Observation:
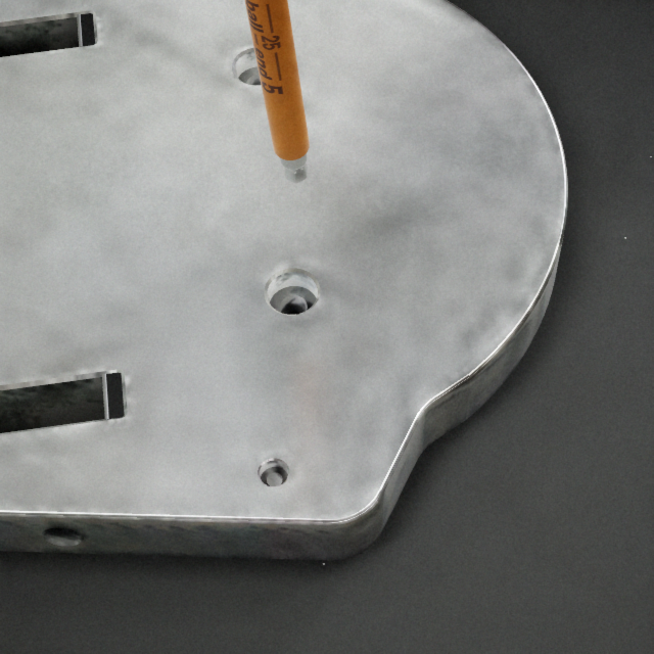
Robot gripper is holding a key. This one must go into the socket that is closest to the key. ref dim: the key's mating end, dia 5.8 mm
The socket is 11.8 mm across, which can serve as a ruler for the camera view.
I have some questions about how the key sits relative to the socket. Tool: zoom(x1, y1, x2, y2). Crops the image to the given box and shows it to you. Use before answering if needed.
zoom(70, 60, 440, 430)
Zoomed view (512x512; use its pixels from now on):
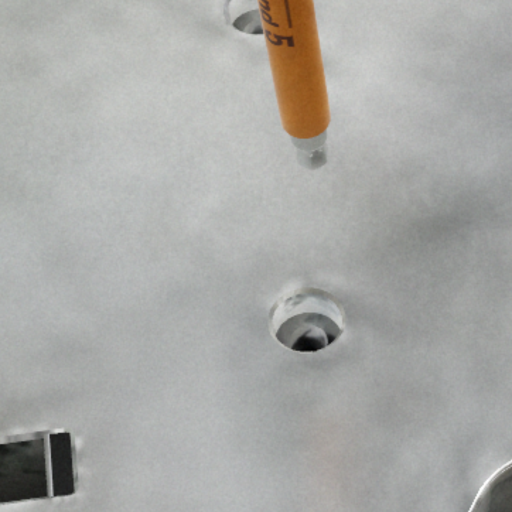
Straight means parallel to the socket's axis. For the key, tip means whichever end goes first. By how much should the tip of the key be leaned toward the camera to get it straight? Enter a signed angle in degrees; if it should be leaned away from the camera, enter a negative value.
4°
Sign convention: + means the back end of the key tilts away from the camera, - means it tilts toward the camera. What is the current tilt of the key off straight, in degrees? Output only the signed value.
-4
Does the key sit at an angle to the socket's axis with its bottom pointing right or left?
right
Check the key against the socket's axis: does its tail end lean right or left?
left
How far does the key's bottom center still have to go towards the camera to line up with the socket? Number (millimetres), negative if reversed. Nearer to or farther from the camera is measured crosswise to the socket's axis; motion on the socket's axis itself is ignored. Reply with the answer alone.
9.4
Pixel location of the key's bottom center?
(313, 159)
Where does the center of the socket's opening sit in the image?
(306, 320)
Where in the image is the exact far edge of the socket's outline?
(304, 290)
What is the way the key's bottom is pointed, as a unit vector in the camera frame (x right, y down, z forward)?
[0.08, 0.46, 0.89]
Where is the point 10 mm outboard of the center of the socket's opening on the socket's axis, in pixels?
(303, 286)
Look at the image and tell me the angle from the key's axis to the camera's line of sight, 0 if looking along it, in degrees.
34
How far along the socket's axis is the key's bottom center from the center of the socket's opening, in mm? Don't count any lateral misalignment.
31.0 mm
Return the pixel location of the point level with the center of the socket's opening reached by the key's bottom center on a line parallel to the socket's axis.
(321, 272)
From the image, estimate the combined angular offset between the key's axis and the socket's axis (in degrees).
5
